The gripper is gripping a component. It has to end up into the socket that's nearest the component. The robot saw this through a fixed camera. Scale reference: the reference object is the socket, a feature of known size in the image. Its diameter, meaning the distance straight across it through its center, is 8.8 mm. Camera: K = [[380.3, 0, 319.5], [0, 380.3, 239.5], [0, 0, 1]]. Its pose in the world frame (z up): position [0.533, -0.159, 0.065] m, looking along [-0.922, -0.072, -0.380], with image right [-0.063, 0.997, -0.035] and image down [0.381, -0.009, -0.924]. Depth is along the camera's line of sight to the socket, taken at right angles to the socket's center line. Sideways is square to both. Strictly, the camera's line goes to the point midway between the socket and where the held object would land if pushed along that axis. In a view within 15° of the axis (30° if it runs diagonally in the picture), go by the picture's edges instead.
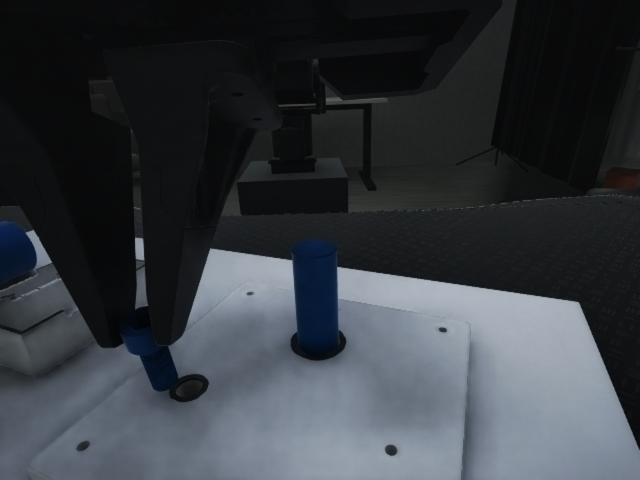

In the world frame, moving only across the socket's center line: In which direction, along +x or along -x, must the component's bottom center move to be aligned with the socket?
-x
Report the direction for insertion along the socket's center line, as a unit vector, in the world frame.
[0.00, 0.00, -1.00]
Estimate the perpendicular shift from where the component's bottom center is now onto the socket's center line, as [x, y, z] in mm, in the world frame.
[-2.1, 6.4, 0.0]
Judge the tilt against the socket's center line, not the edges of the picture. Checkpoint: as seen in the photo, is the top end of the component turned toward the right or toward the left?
left
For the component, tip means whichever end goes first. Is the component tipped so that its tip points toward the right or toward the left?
Its tip points toward the right.
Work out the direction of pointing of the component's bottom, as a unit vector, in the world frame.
[-0.18, -0.02, -0.98]
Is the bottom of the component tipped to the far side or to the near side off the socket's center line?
far side
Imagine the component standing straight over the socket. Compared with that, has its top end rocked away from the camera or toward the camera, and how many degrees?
Toward the camera, 10 degrees.
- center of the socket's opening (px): (189, 387)
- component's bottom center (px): (165, 381)
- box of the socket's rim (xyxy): [175, 378, 202, 397]
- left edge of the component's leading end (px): (152, 386)
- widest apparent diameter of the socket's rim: 28 px
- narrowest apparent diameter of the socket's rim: 17 px
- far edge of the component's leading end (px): (163, 372)
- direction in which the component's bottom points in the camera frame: [0.02, 0.84, 0.54]
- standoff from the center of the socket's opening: 4.3 mm
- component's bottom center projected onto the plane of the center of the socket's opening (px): (168, 391)
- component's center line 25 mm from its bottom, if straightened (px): (150, 317)
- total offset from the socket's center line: 6.7 mm
